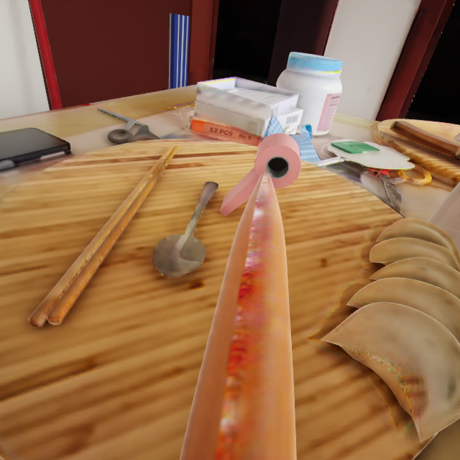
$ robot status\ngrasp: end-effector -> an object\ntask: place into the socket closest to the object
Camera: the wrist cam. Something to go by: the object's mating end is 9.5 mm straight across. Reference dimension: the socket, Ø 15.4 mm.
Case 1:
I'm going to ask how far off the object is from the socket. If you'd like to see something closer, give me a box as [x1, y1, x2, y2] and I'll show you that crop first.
[220, 120, 320, 220]
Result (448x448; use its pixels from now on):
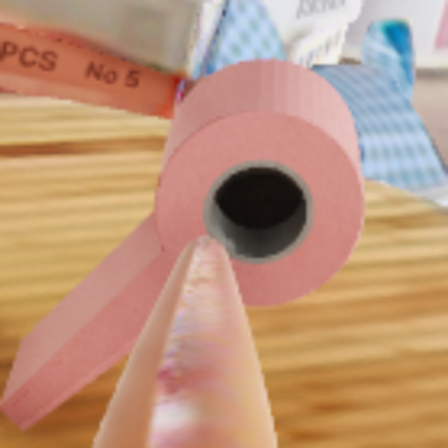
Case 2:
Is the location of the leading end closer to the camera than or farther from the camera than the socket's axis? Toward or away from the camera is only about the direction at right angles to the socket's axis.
farther
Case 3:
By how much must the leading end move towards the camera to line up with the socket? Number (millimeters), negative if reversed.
2.5
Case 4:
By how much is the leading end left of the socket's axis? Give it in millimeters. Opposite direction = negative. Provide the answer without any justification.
7.8
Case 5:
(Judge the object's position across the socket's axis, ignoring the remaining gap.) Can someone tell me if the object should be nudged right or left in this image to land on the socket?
It should be nudged right.
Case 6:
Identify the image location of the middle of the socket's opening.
(258, 213)
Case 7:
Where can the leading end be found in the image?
(205, 249)
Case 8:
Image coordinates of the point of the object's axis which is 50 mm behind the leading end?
(189, 404)
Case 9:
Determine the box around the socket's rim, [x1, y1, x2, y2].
[210, 166, 307, 257]
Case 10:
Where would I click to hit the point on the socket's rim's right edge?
(307, 215)
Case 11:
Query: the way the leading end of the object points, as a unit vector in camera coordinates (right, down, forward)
[0.14, -0.54, 0.83]
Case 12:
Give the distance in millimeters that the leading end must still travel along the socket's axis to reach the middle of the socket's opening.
10.2 mm
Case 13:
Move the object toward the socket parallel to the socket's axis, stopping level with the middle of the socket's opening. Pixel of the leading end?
(208, 225)
